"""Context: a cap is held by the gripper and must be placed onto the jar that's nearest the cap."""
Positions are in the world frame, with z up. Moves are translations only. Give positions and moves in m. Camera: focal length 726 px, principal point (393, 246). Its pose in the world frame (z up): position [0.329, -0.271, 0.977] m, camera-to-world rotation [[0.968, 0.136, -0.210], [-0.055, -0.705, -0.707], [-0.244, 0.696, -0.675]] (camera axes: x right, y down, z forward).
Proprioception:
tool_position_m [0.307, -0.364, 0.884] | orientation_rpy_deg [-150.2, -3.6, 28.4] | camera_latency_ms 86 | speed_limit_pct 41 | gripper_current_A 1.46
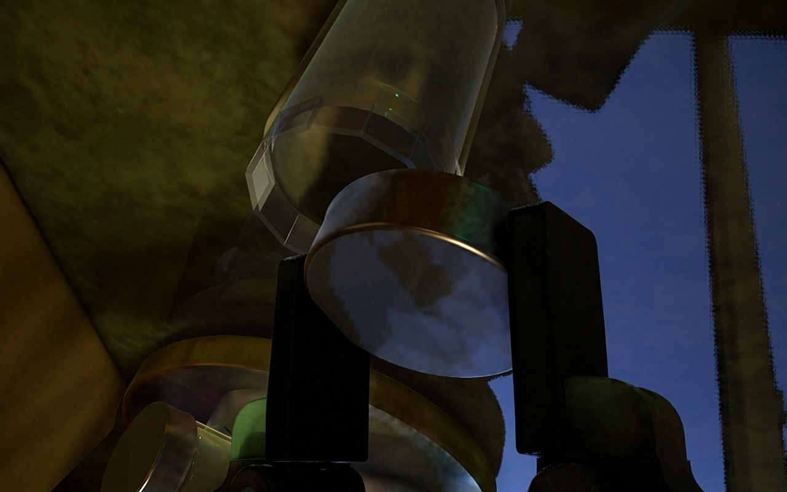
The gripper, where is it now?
[0.307, -0.364, 0.884]
